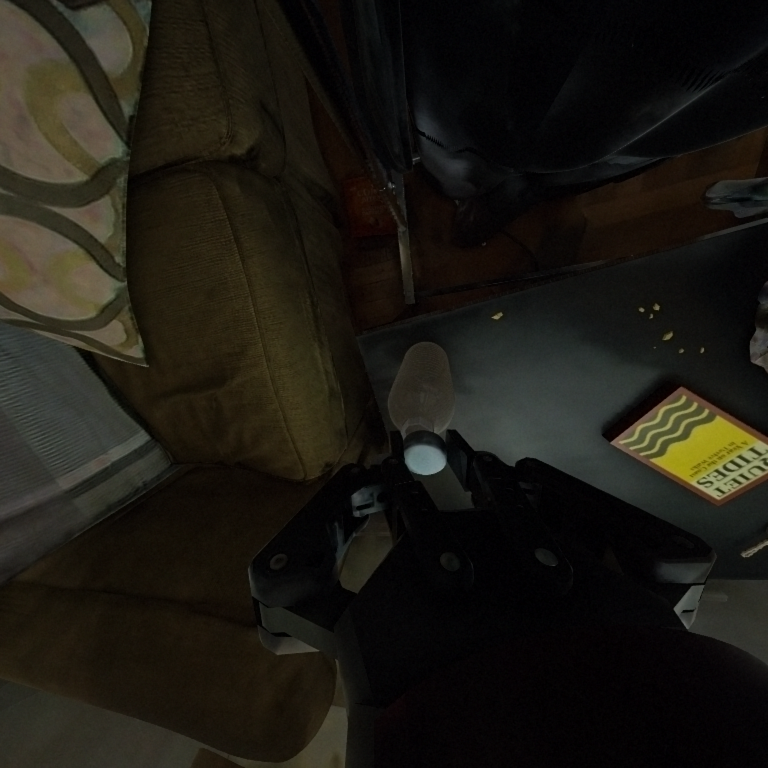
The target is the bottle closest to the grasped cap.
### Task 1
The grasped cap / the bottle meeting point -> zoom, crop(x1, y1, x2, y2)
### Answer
crop(380, 400, 480, 500)
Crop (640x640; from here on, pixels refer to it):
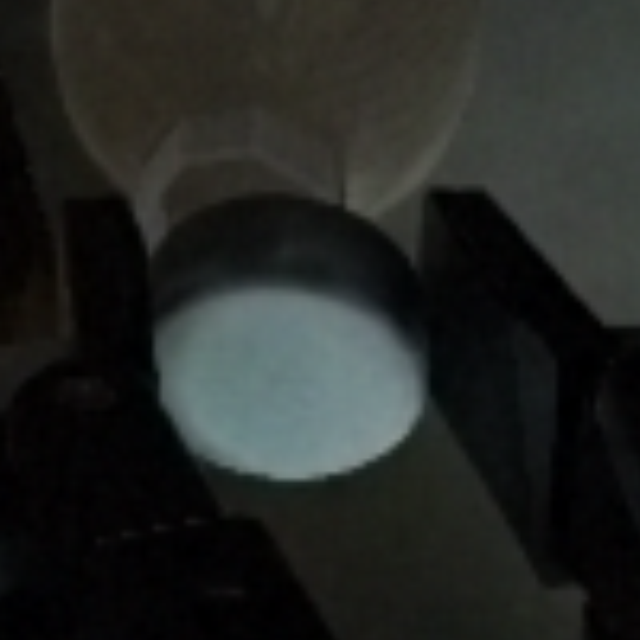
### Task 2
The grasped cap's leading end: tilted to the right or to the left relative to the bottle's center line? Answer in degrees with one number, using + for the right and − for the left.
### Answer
-1
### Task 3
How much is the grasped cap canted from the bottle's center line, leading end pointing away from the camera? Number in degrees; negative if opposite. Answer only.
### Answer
-9
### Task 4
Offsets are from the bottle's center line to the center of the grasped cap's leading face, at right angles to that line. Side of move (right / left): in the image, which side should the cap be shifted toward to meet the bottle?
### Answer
Left
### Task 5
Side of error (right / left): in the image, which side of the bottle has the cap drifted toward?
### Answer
Right
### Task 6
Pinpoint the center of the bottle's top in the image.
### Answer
(236, 235)
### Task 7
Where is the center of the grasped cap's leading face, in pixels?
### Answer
(280, 296)
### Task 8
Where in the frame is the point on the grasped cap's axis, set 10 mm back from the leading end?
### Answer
(278, 365)
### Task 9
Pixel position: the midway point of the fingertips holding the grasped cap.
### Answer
(273, 274)
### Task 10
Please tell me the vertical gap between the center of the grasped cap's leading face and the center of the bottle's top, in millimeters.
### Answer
12 mm
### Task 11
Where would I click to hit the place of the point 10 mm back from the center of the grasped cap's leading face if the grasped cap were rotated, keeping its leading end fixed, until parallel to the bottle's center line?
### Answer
(278, 354)
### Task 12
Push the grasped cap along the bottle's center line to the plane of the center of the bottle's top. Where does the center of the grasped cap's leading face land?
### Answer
(283, 235)
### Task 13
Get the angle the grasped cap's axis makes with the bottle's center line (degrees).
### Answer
9°
